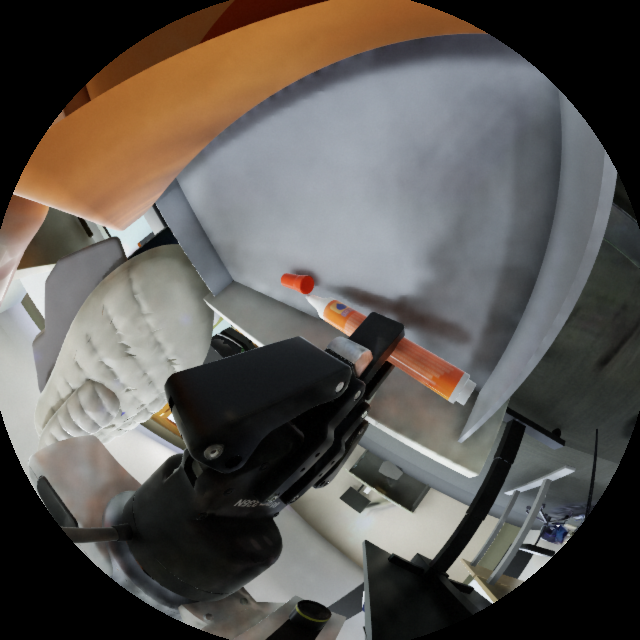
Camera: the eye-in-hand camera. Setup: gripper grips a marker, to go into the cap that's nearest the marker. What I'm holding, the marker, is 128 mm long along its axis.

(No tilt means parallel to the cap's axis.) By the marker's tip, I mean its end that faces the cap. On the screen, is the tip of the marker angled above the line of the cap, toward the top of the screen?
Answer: Yes

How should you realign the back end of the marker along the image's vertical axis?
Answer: Tilt it up

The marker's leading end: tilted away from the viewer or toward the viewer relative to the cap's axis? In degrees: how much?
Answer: 1° away

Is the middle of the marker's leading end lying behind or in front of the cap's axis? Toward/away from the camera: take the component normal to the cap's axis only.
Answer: behind

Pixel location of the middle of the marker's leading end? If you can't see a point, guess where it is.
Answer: x=306, y=296

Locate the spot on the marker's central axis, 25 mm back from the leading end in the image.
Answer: x=328, y=309

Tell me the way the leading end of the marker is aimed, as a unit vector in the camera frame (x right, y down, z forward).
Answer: [-0.63, -0.42, 0.65]

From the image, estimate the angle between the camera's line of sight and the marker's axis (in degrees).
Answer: 43

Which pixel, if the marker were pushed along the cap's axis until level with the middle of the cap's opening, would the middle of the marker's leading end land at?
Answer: x=306, y=295

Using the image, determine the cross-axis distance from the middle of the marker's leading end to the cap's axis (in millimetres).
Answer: 8.4
